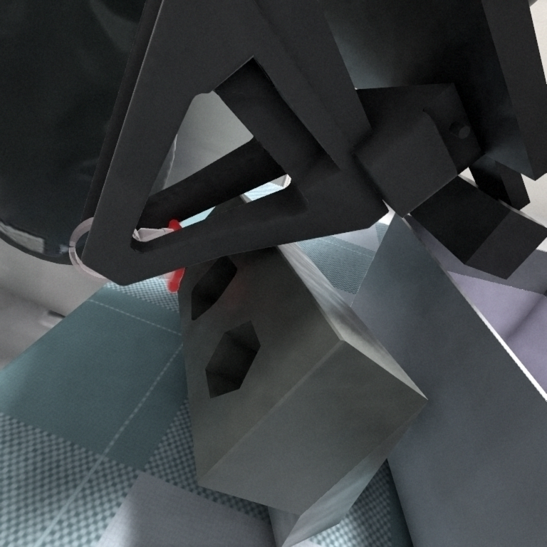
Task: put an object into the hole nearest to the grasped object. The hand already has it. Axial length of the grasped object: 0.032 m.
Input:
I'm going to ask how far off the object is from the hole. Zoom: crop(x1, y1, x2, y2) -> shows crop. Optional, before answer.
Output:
crop(10, 120, 280, 390)
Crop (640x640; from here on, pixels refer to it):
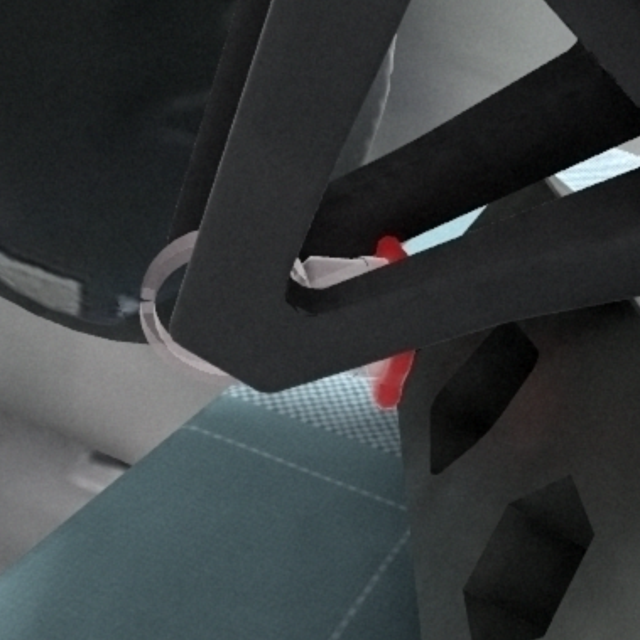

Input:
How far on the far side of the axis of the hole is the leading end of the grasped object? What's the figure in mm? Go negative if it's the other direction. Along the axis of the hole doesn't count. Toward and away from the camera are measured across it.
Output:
7.4

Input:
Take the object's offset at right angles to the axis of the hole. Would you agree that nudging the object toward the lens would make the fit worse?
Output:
No

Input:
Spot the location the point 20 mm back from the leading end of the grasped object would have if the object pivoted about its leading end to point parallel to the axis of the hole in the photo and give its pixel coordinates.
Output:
(274, 235)

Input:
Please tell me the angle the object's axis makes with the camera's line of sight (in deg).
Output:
75

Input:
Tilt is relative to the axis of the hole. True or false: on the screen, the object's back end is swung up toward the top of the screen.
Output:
False

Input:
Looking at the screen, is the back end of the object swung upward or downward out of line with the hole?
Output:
downward

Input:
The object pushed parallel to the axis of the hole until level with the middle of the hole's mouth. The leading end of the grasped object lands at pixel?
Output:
(471, 365)

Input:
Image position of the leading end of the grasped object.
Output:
(402, 319)

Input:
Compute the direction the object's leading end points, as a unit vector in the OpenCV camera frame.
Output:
[0.87, 0.05, 0.49]

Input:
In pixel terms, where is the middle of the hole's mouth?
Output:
(477, 392)

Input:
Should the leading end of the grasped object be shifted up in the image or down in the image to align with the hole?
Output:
down

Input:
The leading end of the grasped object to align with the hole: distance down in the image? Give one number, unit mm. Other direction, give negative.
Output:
2.7

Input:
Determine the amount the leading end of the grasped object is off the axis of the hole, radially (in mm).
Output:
7.8
